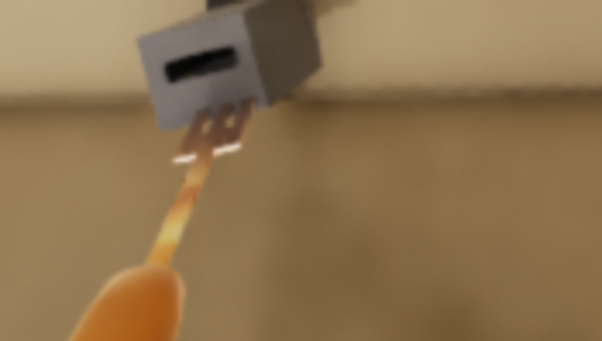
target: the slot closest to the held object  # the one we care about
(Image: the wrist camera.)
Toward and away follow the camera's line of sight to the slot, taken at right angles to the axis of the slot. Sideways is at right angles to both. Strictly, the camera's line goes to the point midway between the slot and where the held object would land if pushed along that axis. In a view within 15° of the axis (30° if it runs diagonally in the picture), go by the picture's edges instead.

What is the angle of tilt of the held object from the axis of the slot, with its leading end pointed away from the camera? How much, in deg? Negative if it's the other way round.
1
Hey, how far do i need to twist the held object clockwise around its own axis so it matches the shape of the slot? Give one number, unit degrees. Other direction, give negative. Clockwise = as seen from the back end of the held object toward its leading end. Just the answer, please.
0
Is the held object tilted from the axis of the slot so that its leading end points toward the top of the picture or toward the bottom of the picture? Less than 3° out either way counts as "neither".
up
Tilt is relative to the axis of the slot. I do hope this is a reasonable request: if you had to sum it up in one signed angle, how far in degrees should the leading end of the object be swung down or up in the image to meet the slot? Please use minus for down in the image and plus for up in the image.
-14°
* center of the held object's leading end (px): (227, 104)
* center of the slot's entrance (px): (200, 64)
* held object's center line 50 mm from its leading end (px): (182, 210)
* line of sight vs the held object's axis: 26°
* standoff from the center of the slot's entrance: 1 mm
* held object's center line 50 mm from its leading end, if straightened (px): (148, 158)
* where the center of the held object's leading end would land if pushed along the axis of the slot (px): (229, 103)
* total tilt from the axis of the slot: 14°
